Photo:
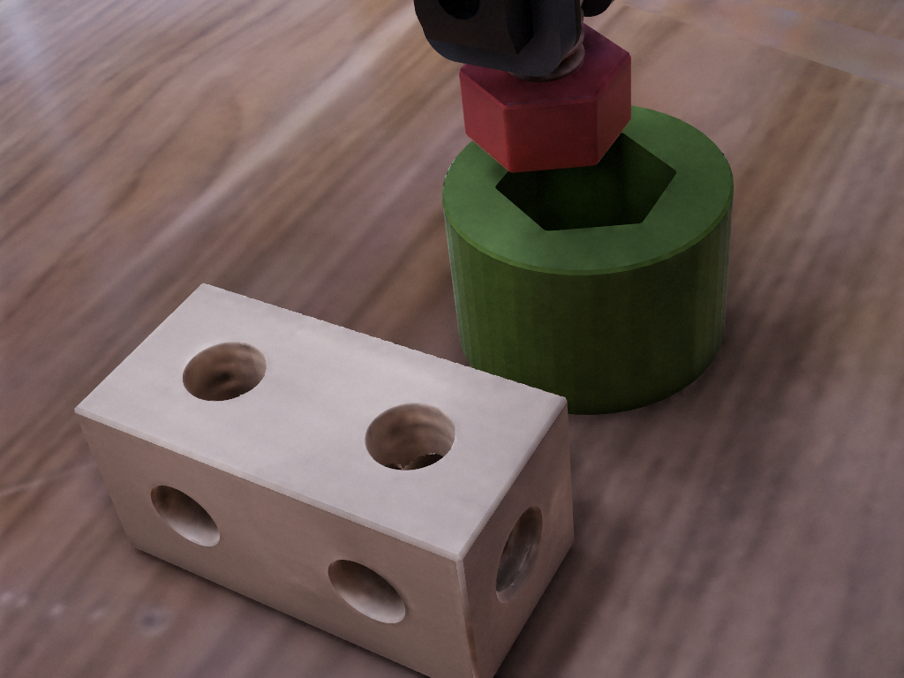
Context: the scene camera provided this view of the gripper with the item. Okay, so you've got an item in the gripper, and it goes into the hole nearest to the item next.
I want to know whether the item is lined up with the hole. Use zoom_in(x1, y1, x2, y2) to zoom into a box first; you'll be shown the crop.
zoom_in(390, 20, 780, 410)
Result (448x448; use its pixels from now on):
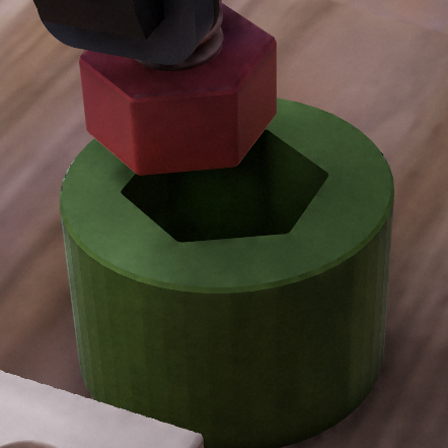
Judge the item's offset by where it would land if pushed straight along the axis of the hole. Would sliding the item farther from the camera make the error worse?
Yes
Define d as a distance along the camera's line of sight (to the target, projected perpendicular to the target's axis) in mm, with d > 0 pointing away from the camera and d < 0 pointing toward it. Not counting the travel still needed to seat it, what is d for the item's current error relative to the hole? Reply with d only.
3
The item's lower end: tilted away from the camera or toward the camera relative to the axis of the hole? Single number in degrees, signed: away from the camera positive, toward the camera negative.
+1
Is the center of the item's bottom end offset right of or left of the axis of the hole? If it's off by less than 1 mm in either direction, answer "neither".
Left
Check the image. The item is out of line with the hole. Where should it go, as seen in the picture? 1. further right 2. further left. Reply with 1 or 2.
1
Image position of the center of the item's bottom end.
(181, 125)
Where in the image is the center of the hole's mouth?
(224, 183)
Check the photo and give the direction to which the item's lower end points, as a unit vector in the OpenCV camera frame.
[0.10, 0.73, 0.68]
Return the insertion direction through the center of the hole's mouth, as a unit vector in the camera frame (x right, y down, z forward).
[0.10, 0.74, 0.67]
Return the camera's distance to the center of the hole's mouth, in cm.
20.4 cm
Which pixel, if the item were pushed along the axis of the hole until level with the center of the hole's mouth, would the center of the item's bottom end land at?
(183, 172)
